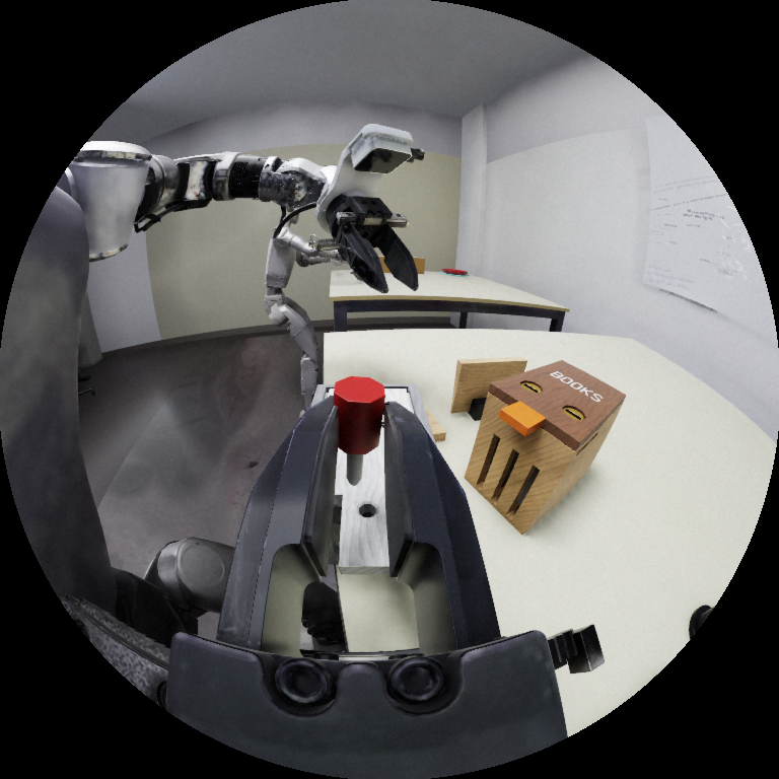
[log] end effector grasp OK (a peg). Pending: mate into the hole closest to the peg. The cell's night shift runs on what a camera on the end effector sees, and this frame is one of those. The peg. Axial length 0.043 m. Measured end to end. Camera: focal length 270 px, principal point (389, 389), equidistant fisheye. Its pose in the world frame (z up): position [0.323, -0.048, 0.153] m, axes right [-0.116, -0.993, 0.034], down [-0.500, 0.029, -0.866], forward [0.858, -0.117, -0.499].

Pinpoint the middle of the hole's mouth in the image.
(367, 509)
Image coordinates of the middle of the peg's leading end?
(353, 483)
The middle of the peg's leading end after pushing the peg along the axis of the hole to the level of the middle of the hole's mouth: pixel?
(355, 505)
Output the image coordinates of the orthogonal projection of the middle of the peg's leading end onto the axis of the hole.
(366, 487)
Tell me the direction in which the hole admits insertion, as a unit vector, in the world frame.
[0.00, 0.00, -1.00]
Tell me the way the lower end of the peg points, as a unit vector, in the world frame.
[0.01, 0.09, -1.00]
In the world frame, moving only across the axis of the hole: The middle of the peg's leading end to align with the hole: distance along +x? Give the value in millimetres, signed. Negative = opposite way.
-2.5
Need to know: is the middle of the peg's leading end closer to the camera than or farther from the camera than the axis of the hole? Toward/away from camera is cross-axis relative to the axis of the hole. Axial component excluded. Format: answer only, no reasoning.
Farther
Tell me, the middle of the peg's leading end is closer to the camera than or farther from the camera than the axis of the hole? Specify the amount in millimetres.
2.6 mm farther
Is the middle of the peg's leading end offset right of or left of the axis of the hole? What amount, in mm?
4.9 mm left
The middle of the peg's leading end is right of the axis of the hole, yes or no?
No
